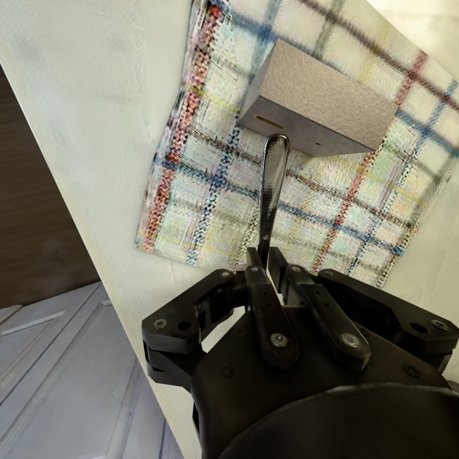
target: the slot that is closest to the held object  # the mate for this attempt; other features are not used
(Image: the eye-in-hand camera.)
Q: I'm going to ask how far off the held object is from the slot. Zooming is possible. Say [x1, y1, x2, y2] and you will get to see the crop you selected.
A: [160, 110, 320, 270]
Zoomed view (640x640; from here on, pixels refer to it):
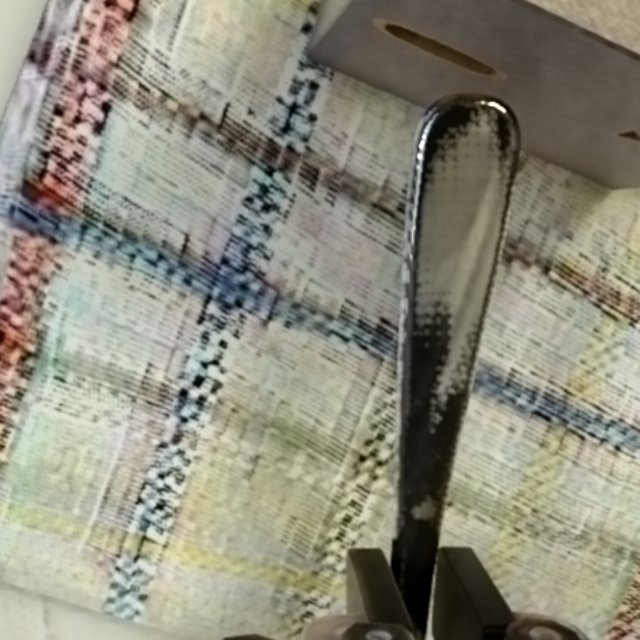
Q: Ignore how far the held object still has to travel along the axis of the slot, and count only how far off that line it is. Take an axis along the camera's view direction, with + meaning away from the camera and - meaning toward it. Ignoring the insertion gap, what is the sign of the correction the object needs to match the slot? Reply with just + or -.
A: -
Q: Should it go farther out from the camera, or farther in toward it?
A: Farther in toward the camera, 1.5 mm.
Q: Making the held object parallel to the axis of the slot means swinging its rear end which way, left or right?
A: Left
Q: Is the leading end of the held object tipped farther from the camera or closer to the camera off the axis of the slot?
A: Closer
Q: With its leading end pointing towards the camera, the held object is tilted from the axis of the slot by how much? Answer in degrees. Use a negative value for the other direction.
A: 9
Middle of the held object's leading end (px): [474, 93]
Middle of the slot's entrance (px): [440, 50]
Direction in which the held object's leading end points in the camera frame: [0.06, -0.93, -0.37]
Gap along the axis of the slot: 4.0 mm
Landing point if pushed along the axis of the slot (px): [483, 68]
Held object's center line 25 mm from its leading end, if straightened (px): [419, 239]
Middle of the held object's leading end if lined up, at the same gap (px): [431, 75]
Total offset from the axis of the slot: 7.9 mm
